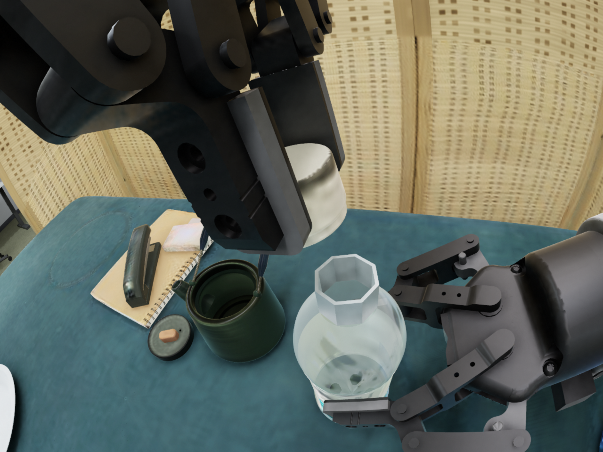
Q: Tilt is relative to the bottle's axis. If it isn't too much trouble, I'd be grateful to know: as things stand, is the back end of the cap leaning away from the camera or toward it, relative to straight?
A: Away
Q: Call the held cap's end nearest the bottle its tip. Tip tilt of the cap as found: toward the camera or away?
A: As found, the tip is tilted 3° toward the camera.
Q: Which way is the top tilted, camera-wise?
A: Away from the camera.
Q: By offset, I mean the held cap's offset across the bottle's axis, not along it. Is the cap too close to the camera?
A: No.
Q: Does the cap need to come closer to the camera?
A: Yes.
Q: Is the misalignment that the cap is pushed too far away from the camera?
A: Yes
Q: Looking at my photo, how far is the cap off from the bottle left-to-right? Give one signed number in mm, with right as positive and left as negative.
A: -12 mm
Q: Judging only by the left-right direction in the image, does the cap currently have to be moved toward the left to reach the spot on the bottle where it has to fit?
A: No
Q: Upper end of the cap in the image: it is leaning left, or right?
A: left
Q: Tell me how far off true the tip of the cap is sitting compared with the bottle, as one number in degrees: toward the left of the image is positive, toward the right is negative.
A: -8°
